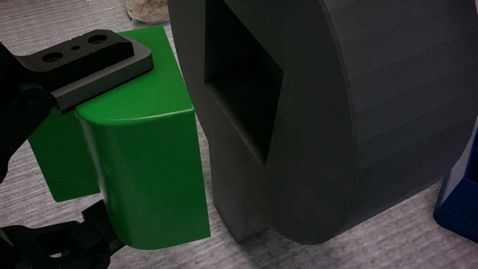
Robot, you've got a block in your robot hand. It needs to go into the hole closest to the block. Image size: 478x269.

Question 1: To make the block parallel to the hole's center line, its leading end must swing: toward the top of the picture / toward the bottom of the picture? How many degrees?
7.8° up
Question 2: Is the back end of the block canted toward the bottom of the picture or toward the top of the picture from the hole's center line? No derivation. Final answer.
Up
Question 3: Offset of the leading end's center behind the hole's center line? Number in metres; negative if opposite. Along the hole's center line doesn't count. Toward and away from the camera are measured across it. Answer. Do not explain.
-0.0161
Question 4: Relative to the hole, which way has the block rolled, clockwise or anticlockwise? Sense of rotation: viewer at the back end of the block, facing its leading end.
Anticlockwise
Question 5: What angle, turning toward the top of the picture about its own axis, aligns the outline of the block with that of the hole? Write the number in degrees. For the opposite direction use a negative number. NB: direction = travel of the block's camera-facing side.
-13.3
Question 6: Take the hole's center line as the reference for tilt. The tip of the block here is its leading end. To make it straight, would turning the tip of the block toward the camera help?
No
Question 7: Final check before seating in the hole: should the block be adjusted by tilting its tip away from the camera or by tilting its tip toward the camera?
It should be adjusted by tilting its tip 10.2° away from the camera.
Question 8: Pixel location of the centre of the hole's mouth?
(236, 79)
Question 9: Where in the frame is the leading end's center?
(186, 128)
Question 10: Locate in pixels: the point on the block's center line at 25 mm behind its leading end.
(123, 141)
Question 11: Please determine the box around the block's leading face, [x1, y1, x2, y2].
[162, 23, 211, 238]
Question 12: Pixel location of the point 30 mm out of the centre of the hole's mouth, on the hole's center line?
(176, 99)
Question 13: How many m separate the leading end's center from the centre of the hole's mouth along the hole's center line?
0.0347 m
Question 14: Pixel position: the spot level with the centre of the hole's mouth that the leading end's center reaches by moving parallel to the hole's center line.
(259, 101)
